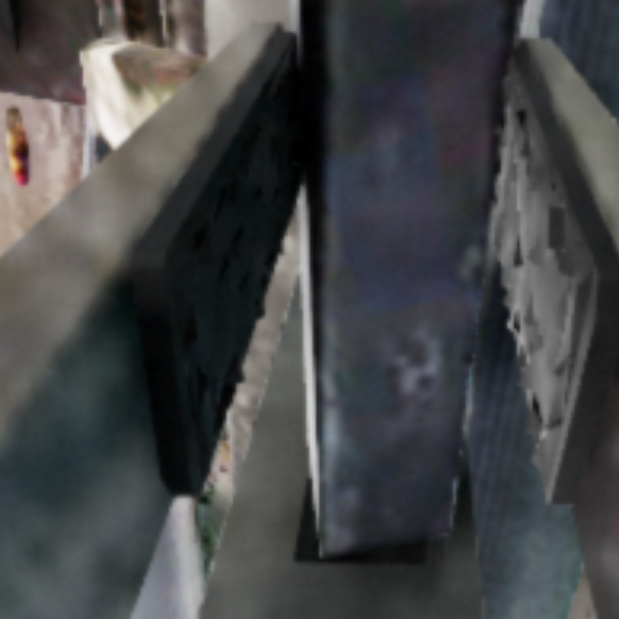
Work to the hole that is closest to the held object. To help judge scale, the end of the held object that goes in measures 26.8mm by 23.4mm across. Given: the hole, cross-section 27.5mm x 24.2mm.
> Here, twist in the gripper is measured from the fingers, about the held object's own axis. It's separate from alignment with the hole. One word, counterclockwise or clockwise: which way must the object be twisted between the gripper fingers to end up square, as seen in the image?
clockwise
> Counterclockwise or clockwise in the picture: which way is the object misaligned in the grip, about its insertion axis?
counterclockwise
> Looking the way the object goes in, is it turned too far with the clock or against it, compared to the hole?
Against it
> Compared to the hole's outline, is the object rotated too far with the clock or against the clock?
against
